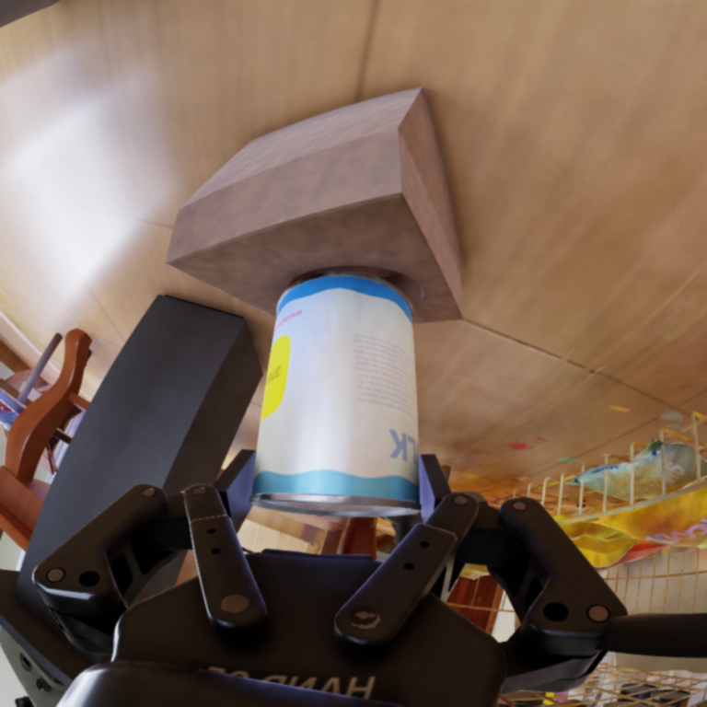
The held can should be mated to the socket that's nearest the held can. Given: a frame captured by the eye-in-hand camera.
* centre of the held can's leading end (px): [344, 316]
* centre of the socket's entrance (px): [355, 296]
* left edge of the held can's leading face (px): [277, 314]
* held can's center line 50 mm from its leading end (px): [340, 403]
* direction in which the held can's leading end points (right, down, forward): [0.03, -0.87, 0.49]
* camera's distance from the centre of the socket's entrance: 20.0 cm
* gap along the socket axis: 12 mm
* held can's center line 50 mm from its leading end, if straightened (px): [341, 409]
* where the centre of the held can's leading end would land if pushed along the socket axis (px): [345, 295]
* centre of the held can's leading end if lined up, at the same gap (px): [354, 317]
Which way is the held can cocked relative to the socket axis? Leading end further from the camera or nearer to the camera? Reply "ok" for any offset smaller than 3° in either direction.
further
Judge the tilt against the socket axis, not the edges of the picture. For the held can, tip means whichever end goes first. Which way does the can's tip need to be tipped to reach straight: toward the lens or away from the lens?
Toward the lens, by 17°.
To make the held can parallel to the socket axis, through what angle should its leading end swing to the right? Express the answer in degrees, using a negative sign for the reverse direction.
-1
